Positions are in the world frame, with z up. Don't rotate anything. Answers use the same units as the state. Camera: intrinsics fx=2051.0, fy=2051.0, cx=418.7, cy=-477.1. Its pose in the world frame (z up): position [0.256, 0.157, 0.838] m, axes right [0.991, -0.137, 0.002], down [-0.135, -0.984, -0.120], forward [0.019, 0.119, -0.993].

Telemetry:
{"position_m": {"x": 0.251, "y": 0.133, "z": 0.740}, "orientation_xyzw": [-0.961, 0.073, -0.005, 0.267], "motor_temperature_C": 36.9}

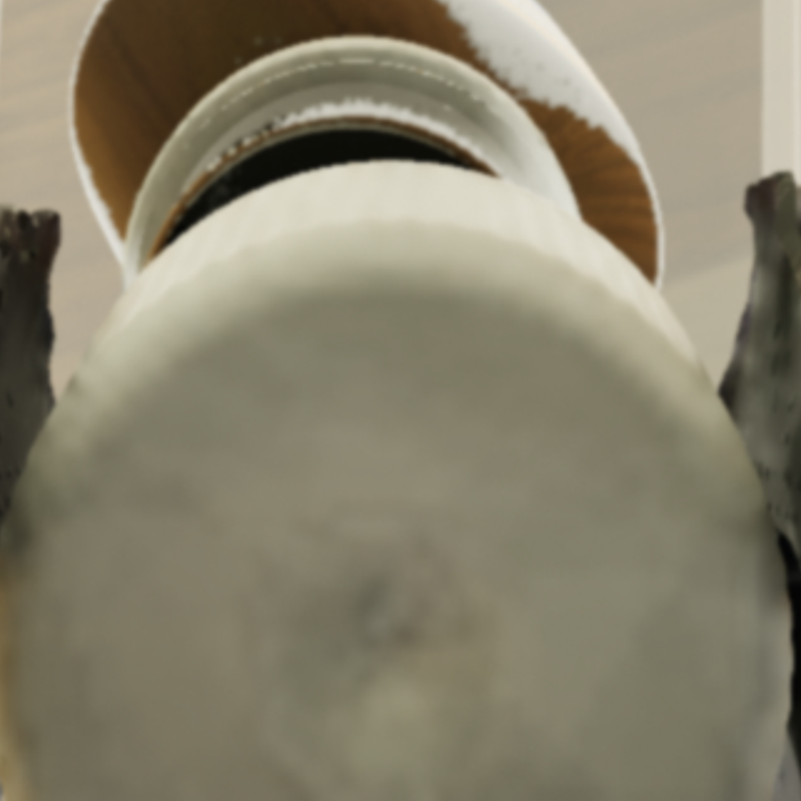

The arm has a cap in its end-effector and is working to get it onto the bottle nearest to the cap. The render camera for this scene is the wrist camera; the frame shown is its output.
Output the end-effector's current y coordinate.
0.133 m

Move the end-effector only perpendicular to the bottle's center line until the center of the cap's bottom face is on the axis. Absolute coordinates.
{"x": 0.248, "y": 0.133, "z": 0.740}

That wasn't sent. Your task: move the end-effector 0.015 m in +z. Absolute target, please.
{"x": 0.251, "y": 0.133, "z": 0.755}
